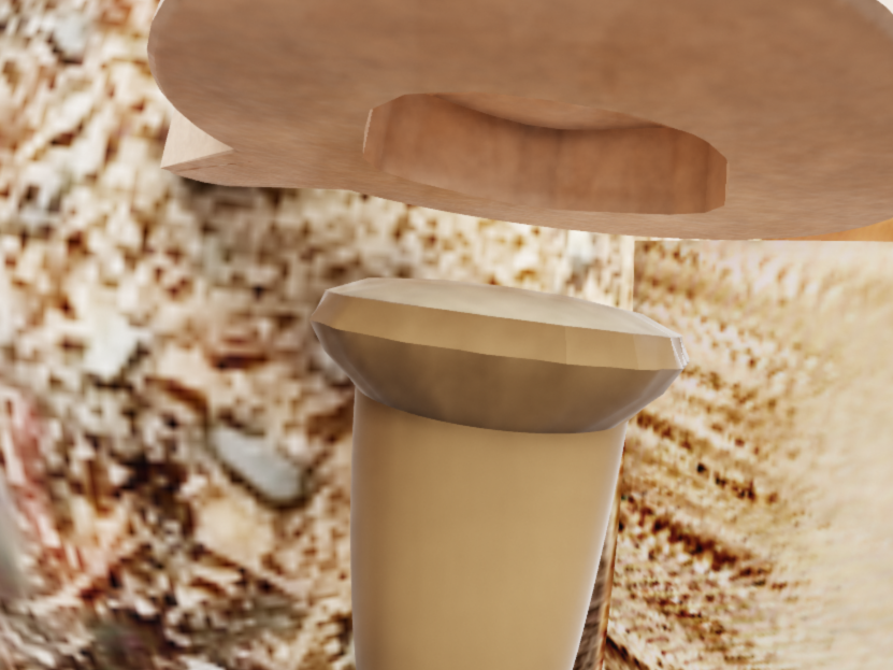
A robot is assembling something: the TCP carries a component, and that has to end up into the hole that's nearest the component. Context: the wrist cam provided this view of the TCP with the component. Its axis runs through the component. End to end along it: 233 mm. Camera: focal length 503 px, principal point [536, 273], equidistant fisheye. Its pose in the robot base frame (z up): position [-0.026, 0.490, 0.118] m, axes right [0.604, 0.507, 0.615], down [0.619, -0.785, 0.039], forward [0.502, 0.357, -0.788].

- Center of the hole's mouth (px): [544, 174]
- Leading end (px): [506, 286]
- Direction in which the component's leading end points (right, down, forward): [0.13, -0.99, 0.08]
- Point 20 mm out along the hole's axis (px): [526, 313]
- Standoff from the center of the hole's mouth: 16.7 mm
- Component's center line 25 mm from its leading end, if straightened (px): [484, 468]
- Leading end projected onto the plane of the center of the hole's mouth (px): [523, 163]
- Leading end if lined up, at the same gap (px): [529, 289]

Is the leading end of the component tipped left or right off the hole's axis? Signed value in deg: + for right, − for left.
0

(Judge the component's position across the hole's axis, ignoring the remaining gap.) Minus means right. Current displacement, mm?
3.2 mm

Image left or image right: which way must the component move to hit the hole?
Image right

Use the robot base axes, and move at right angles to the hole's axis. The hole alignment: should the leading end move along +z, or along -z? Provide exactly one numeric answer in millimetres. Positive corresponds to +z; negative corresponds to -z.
-1.6

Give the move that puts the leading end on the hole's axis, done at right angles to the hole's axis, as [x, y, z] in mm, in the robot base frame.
[4.3, 2.6, -1.6]

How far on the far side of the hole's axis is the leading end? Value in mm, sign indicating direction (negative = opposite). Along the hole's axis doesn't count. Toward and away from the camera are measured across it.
-4.2

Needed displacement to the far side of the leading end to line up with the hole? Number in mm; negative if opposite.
4.2

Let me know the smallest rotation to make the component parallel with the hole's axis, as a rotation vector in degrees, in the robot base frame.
[1, 1, 1]

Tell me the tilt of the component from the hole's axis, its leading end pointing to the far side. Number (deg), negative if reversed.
1

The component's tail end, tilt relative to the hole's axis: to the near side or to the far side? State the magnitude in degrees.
1 degree to the near side
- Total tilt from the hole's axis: 1 degree
